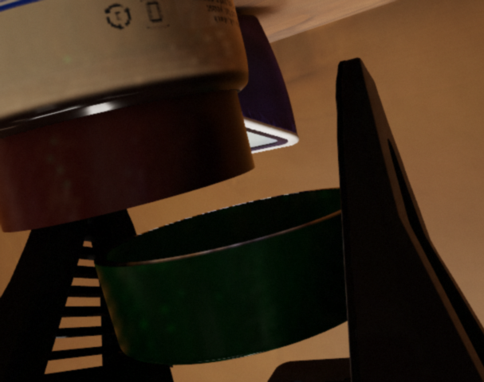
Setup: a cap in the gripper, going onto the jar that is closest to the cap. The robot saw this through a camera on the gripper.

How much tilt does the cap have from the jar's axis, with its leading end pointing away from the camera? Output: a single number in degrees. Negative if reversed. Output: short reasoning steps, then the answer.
Leading end at [233, 220]
20 mm back along its center line: [253, 300]
If it were straight, that would be at [253, 300]
The difference has a component of 0.5 px toward the camera
At about 1.3 px/mm, that's 0.5 / 1.3 = 0.4 mm
Its tail end leans asin(0.4 / 20) = 1° that way, so its leading end points away from the camera
Answer: 1
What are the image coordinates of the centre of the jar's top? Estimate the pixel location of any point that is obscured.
[134, 195]
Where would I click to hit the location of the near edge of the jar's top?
[124, 209]
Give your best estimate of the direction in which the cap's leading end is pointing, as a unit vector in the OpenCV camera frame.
[-0.23, -0.97, -0.09]
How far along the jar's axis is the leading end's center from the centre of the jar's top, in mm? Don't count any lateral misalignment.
11.0 mm
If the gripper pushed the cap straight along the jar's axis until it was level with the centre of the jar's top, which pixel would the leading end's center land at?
[222, 175]
